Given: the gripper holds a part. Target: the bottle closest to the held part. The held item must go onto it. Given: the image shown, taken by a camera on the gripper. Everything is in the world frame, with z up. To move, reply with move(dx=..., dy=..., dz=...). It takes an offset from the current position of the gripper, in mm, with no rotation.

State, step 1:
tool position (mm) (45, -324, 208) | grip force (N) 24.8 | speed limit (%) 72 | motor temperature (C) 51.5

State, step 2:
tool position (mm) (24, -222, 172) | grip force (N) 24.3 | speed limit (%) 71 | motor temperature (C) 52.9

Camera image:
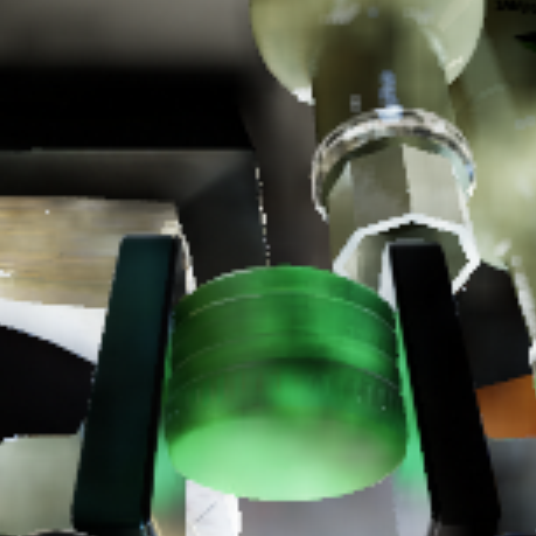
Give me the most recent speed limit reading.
71%
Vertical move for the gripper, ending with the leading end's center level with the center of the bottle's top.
move(dx=0, dy=0, dz=-19)
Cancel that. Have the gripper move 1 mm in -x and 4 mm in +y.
move(dx=-1, dy=4, dz=0)
